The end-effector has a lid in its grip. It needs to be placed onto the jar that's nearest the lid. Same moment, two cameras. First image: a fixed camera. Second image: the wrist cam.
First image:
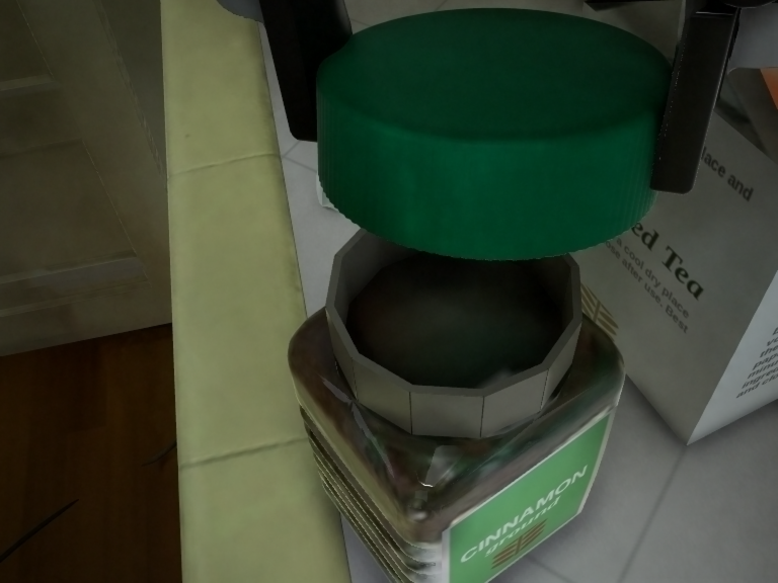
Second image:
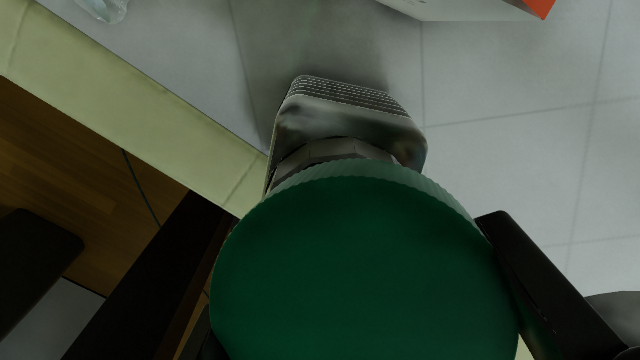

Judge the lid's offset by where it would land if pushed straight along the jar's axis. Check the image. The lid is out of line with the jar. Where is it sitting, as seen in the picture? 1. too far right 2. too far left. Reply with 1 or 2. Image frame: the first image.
1

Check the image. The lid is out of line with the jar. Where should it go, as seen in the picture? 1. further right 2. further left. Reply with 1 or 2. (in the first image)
2

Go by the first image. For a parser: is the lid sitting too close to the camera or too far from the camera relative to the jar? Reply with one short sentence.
It is too far from the camera.

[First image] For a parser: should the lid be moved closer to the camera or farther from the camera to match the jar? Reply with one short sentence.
It should be moved closer to the camera.

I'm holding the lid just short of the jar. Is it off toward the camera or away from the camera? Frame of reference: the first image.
It's off away from the camera.

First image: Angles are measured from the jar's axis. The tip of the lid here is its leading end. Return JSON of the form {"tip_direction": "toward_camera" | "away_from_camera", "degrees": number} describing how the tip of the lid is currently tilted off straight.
{"tip_direction": "toward_camera", "degrees": 15}
